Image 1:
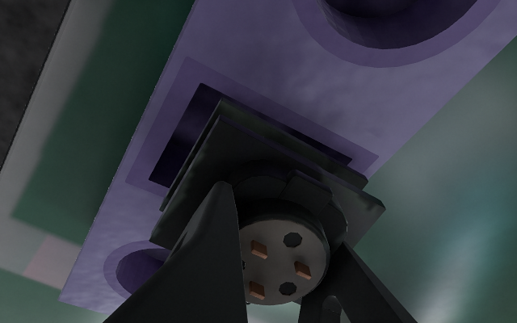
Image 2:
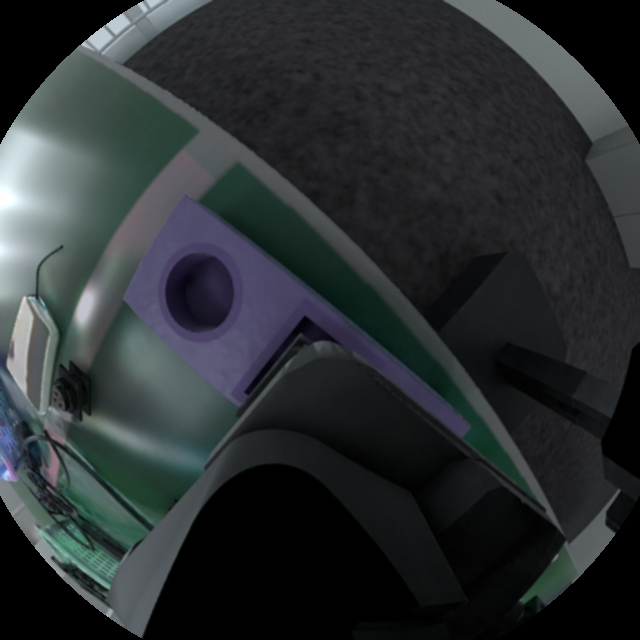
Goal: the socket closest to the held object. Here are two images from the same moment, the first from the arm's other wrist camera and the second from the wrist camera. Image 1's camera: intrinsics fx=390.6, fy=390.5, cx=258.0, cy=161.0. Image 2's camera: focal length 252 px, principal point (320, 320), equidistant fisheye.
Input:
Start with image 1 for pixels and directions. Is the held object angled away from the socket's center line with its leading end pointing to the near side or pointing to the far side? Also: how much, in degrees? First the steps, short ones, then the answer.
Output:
If it were straight, the held object would be seen about 44° from end-on
It's seen about 30° from end-on
Its tail end leans 44 - 30 = 14° to the near side, so its leading end points to the far side
=> Far side, 14°
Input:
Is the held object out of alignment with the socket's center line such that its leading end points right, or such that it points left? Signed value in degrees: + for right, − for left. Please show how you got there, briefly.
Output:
Leading end at (262, 190)
30 mm back along its center line: (270, 249)
If it were straight, that would be at (261, 269)
The difference has a component of 7.4 px right
At about 3.92 px/mm, that's 7.4 / 3.92 = 1.9 mm
Its tail end leans asin(1.9 / 30) = 4° that way, so its leading end points left
=> -4
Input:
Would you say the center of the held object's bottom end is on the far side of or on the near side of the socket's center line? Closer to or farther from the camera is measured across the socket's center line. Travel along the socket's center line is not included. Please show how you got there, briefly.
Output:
Image 1: leading end at (262, 190), socket at (247, 169)
Image 2: leading end at (299, 396), socket at (305, 381)
Let g be the gap along the axis, d the offset away from image 1's camera, and s the offset to the right in image 1
s ≈ 5.3 mm
In image 1 it looks 6.2 mm out along the axis: 0.65 g + 0.76 d - 0.02 s = 6.2
In image 2 it looks -1.4 mm across the axis (right is positive): -1.0 d = -1.4
Solving: g = 8.1 mm, d = 1.4 mm
=> Far side
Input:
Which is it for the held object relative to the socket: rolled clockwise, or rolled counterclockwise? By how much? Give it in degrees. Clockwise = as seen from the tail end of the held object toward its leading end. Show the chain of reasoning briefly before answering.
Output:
Across its leading end, its midline runs from (189, 153) to (328, 222)
Matched to the socket, that would run from (188, 154) to (329, 221)
So it's rolled about 1° clockwise
=> Clockwise, 1°
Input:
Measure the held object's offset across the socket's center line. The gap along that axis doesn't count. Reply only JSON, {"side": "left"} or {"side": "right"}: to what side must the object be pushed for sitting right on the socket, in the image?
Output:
{"side": "left"}
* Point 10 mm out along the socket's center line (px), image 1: (246, 190)
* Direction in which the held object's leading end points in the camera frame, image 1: [-0.05, -0.43, 0.90]
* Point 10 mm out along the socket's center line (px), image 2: (303, 389)
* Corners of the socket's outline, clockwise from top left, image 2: (304, 314), (371, 367), (305, 437), (243, 392)
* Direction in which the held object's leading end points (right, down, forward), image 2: [-0.21, -0.24, 0.95]
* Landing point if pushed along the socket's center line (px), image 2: (300, 390)
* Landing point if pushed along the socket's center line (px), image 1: (263, 173)
